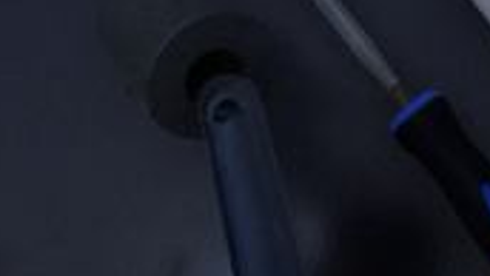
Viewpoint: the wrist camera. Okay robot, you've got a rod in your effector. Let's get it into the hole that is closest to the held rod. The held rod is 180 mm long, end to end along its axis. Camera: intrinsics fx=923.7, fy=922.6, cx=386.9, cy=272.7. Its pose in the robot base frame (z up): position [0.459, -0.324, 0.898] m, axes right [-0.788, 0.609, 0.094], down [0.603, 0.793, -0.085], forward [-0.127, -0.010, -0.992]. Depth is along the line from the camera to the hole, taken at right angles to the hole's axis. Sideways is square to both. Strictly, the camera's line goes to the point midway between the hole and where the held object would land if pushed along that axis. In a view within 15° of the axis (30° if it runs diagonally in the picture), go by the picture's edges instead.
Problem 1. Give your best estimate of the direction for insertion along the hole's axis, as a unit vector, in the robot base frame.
[0.00, -0.84, -0.55]
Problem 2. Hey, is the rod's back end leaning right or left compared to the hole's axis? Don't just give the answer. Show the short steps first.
Leading end at (228,97)
50 mm back along its center line: (266,262)
If it were straight, that would be at (344,225)
The difference has a component of 82.4 px left
At about 4.99 px/mm, that's 82.4 / 4.99 = 16.5 mm
Its back end leans asin(16.5 / 50) = 19° that way, so its leading end points right
=> left
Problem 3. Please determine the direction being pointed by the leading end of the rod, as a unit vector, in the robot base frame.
[-0.34, -0.77, -0.54]
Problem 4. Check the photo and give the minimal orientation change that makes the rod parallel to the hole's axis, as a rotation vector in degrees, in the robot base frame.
[-2, -11, 17]
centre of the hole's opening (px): (215,78)
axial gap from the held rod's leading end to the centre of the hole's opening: 6.9 mm
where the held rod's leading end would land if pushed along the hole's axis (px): (214,82)
